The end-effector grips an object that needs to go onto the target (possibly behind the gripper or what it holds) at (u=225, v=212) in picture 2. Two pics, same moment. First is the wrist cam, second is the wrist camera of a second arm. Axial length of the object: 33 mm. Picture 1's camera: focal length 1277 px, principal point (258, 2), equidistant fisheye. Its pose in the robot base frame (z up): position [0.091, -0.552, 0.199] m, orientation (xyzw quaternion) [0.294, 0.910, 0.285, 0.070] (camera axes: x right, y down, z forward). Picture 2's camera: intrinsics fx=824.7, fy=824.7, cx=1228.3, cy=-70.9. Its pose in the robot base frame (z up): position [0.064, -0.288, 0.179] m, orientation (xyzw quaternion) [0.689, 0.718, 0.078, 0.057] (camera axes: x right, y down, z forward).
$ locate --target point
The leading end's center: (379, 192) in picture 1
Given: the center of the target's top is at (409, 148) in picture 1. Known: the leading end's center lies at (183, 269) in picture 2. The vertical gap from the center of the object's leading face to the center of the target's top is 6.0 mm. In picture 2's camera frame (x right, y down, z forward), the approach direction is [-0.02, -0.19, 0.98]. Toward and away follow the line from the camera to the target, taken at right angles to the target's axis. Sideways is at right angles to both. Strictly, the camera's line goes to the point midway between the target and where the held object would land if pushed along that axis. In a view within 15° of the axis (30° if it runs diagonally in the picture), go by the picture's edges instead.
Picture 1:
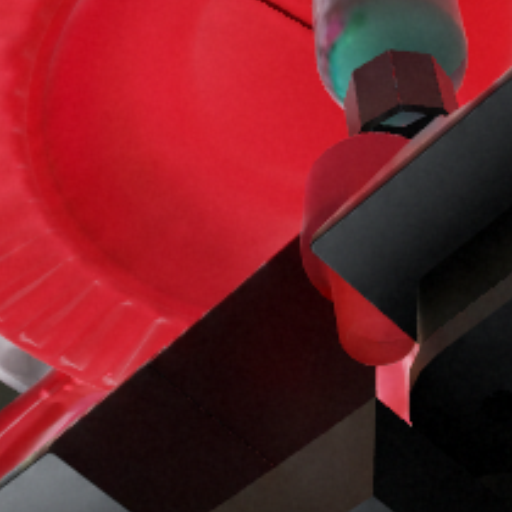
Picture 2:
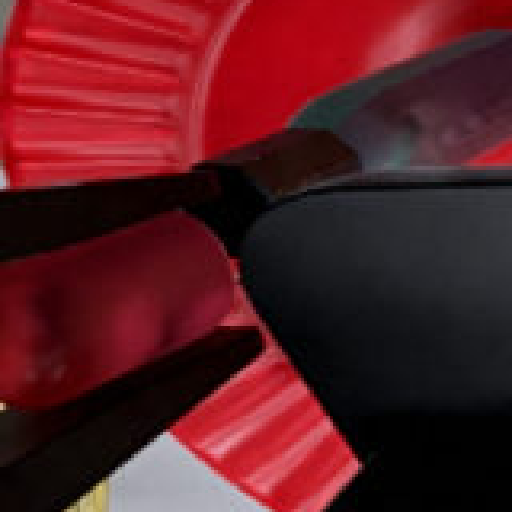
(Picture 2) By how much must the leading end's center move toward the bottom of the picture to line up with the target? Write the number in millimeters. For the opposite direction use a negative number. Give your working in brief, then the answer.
Leading end at (183, 269), target at (225, 212)
Gap along the axis ≈ 6.0 mm
Pushed straight on, it lands at (230, 246)
Its miss has a component of 33.0 px toward the bottom of the picture
Scale that way ≈ 6.73 px/mm
Offset = 33.0 / 6.73 = 4.9 mm
Answer: -4.9
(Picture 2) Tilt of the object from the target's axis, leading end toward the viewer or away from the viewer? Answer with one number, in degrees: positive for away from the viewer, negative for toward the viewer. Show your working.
If it were straight, the object would be seen about 56° from end-on
It's seen about 66° from end-on
Its rear end leans 66 - 56 = 10° away from the viewer, so its leading end points toward the viewer
Answer: -10
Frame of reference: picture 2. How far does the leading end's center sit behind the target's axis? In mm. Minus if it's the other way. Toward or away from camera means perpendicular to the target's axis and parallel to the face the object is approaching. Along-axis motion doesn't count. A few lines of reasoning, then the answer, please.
Picture 2: leading end at (183, 269), target at (225, 212)
Picture 1: leading end at (379, 192), target at (409, 148)
Let g be the gap along the axis, d the offset away from picture 2's camera, and s the offset downward in picture 2
s ≈ 4.9 mm
In picture 2 it looks 6.5 mm out along the axis: 0.81 g + 0.59 d - 0.01 s = 6.5
In picture 1 it looks 5.3 mm out along the axis: 0.66 g - 0.49 d + 0.57 s = 5.3
Solving: g = 6.0 mm, d = 2.9 mm
Answer: 2.9
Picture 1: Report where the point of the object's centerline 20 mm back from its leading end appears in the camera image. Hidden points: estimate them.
(383, 273)
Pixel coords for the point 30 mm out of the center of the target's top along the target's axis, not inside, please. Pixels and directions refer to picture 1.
(439, 299)
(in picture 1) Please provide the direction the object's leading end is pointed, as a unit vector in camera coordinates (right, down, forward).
[0.06, -0.40, 0.91]
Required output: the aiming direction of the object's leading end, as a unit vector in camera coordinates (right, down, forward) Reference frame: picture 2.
[0.18, -0.15, 0.97]
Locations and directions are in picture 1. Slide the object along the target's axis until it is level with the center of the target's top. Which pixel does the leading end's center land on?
(374, 165)
